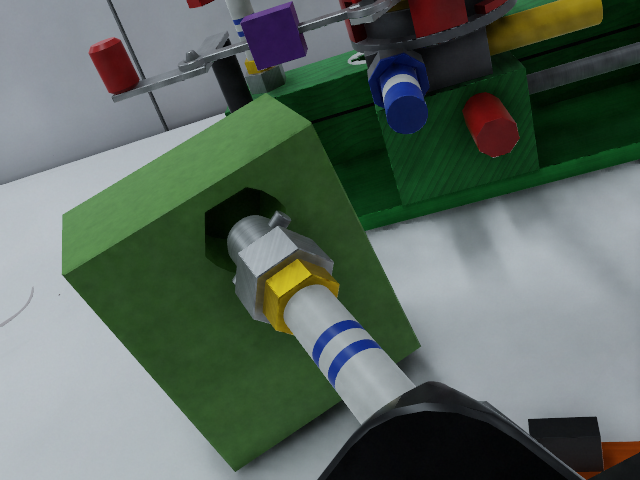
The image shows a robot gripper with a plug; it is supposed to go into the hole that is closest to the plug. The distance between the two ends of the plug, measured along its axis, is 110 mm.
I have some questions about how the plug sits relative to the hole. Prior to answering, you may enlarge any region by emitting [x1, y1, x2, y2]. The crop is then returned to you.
[90, 70, 480, 460]
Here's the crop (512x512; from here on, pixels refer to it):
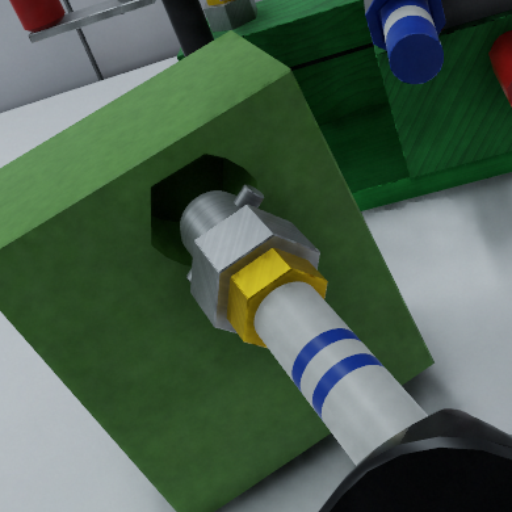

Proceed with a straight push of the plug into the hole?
No. Swing the plug's back end 8° left and 9° up in the image, pivoting on its leading end. Then guide it straight in.
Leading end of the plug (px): (209, 218)
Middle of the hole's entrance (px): (204, 212)
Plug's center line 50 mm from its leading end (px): (325, 359)
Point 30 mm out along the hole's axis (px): (244, 272)
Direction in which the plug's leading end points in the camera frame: [-0.49, -0.50, 0.72]
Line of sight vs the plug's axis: 39°
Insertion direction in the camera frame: [-0.36, -0.39, 0.85]
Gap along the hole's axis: 3.2 mm
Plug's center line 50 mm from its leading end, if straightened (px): (288, 334)
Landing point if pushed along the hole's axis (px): (206, 213)
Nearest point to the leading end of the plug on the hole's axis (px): (208, 218)
